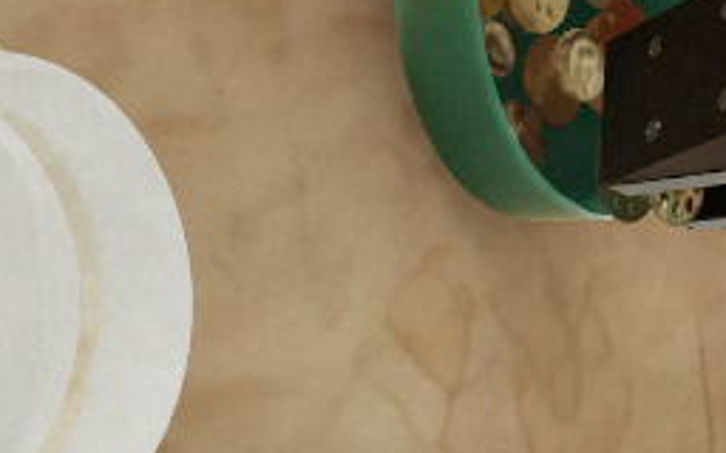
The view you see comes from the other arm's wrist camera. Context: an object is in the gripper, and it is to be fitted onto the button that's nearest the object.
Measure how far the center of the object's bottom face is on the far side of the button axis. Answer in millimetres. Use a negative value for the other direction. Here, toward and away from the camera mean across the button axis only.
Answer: -9.3

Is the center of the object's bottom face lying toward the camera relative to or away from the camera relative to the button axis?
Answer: toward

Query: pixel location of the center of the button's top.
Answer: x=519, y=146

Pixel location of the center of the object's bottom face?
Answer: x=627, y=166

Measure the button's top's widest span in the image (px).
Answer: 92 px

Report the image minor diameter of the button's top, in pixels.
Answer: 53 px

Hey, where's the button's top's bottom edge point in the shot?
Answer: x=523, y=192

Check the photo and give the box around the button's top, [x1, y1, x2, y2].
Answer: [492, 100, 545, 192]

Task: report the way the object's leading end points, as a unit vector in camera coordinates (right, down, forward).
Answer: [-0.80, -0.07, 0.59]

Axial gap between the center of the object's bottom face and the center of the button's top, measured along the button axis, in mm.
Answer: 30.0 mm

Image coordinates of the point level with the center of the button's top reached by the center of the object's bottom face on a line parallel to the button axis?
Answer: x=493, y=175

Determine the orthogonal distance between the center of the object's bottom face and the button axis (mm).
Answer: 10.7 mm
